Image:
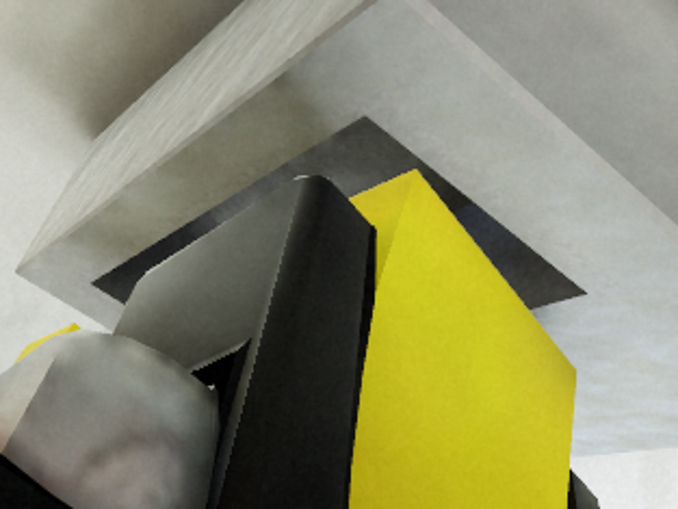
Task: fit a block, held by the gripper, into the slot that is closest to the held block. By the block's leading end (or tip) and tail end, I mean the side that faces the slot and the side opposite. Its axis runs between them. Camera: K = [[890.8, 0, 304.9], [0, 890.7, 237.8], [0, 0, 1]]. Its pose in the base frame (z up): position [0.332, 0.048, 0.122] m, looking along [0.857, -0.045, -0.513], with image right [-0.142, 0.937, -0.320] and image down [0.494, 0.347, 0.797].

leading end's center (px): (269, 352)
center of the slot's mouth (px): (294, 287)
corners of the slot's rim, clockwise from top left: (89, 283), (365, 114), (588, 293), (255, 385)
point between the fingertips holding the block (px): (376, 383)
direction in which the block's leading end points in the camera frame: [0.27, -0.66, 0.70]
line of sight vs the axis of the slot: 62°
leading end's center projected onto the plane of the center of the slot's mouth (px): (294, 289)
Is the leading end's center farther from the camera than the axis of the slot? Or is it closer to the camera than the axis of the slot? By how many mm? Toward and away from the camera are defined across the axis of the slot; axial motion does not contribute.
farther, 0.4 mm
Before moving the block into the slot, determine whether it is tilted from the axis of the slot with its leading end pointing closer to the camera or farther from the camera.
farther
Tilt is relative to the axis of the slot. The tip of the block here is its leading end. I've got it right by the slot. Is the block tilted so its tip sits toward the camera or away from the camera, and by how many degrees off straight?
Tip away from the camera, 14°
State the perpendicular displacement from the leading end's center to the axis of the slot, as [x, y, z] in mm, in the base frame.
[-0.4, -0.1, 0.0]
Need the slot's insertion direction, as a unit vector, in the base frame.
[0.00, 0.00, -1.00]
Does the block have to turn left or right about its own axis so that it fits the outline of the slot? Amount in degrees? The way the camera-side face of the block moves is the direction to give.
left, 9°
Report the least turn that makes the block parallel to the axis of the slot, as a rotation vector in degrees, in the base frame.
[0, 14, 0]
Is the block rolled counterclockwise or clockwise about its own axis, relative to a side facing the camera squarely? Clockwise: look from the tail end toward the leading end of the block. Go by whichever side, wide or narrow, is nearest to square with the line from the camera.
clockwise
